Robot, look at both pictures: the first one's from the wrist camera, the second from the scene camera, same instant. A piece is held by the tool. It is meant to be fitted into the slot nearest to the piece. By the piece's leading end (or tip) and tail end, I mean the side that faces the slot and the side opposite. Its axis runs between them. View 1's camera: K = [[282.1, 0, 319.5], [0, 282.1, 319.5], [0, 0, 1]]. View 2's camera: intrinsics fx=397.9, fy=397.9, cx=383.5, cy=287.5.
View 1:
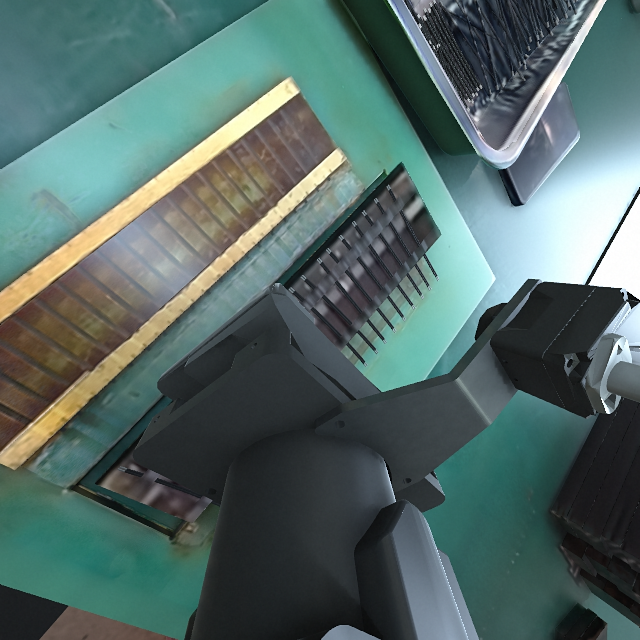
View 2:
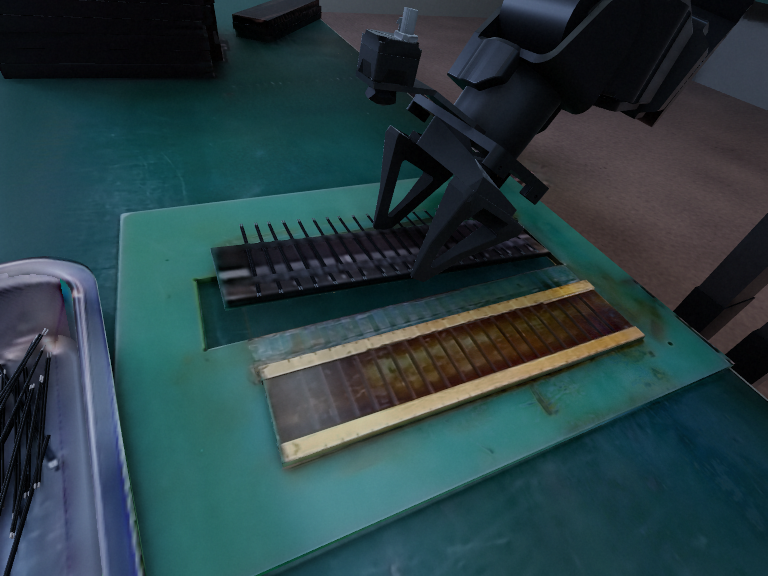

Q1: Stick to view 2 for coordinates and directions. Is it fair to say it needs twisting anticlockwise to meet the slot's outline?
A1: No
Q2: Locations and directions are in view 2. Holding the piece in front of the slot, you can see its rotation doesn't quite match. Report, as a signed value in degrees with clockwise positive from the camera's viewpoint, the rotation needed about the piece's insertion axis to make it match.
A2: +2 degrees
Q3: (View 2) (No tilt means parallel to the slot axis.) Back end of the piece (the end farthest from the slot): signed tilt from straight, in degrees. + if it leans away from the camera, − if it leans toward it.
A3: 7°
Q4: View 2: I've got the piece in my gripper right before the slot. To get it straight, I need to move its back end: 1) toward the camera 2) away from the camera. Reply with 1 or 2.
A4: 1
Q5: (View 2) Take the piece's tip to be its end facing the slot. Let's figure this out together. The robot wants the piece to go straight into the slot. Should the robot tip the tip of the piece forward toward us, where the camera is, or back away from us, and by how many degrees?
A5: Back away from us, 7 degrees.
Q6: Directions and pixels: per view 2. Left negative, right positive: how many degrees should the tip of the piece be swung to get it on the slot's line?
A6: 2°
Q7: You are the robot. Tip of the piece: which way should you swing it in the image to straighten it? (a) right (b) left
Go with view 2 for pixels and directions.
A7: a
